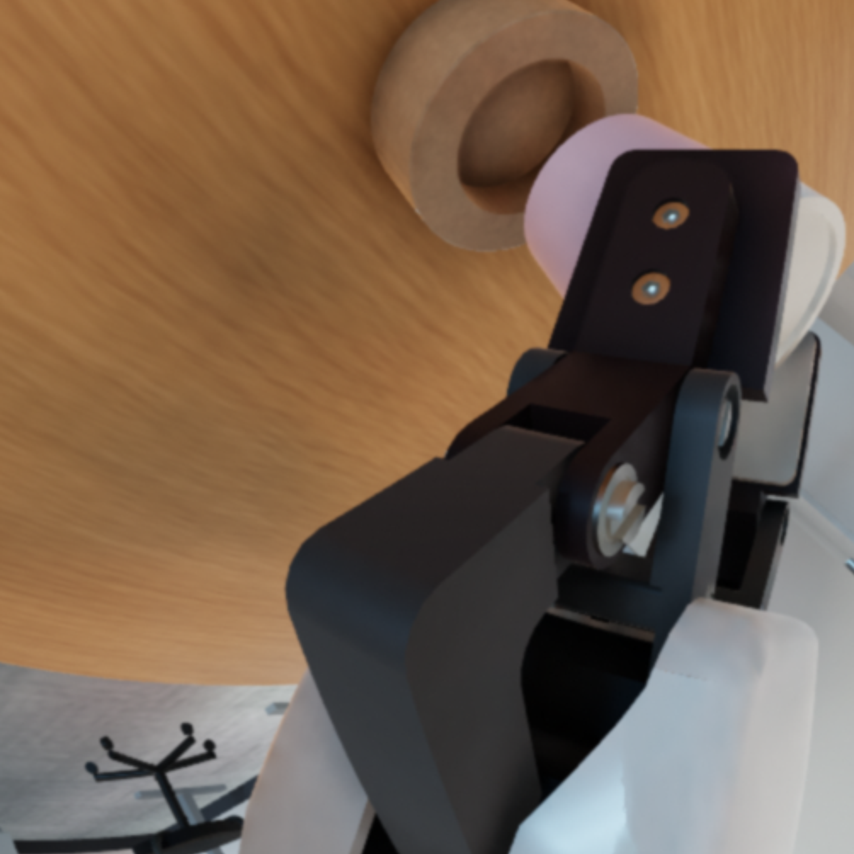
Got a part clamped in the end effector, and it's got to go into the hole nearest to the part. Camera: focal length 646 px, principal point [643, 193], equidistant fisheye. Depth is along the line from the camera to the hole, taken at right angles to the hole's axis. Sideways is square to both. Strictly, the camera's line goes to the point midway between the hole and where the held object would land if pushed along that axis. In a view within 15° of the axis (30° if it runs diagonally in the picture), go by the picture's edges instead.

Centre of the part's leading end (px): [604, 198]
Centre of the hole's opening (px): [535, 140]
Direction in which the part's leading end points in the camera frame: [-0.61, -0.48, 0.63]
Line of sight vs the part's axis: 48°
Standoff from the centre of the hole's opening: 32.4 mm
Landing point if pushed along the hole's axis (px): [531, 135]
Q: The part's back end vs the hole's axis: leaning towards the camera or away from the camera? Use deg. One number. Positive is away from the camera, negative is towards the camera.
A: -6
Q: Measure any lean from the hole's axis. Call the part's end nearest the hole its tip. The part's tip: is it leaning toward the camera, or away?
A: away
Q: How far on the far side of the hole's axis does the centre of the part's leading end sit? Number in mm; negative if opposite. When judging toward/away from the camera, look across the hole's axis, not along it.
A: -2.4
